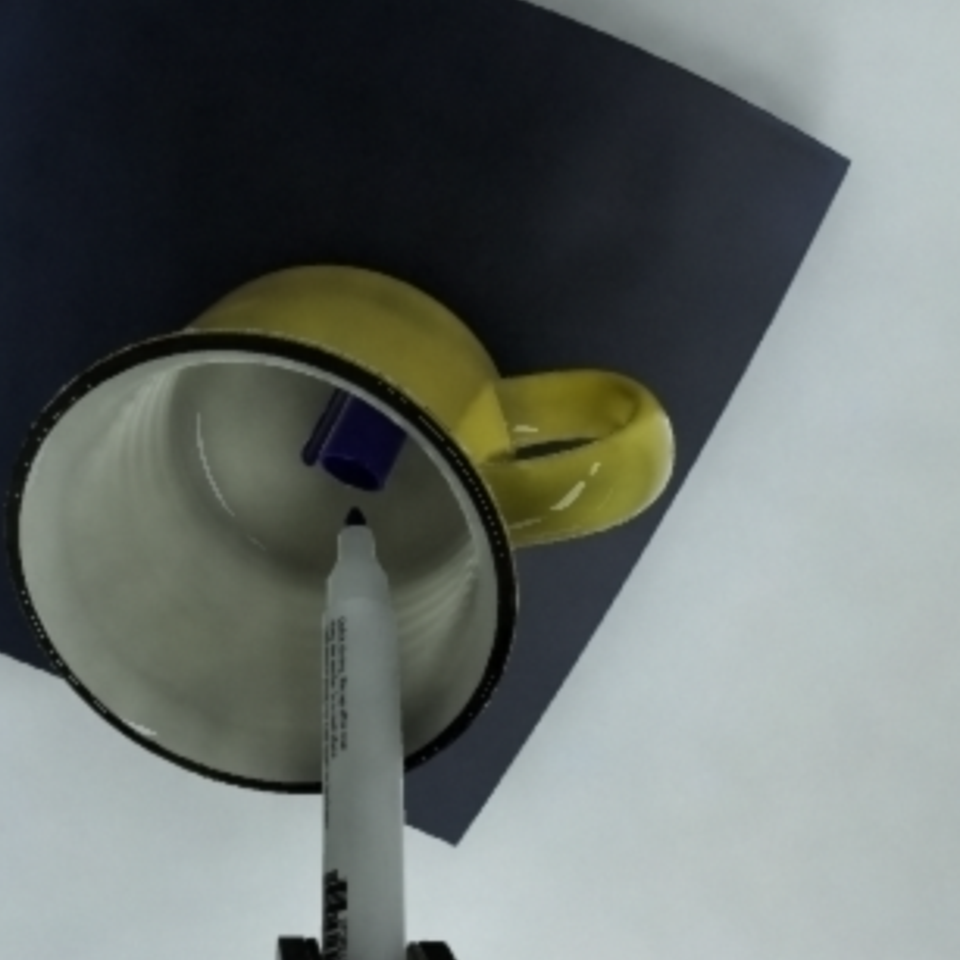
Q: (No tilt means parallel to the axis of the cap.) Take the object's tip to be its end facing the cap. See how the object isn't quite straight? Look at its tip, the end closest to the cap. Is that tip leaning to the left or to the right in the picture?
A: Left
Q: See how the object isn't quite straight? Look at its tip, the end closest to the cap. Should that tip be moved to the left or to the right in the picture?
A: Right
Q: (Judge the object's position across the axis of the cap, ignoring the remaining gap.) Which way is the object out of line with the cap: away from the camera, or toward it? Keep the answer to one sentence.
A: It is out of line away from the camera.
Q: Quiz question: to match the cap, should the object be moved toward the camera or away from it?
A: Toward it
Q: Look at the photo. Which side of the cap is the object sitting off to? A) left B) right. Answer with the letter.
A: B
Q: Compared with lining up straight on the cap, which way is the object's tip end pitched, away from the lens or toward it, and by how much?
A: Away from the lens, 22°
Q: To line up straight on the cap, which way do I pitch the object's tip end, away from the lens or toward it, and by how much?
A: Toward the lens, 22°
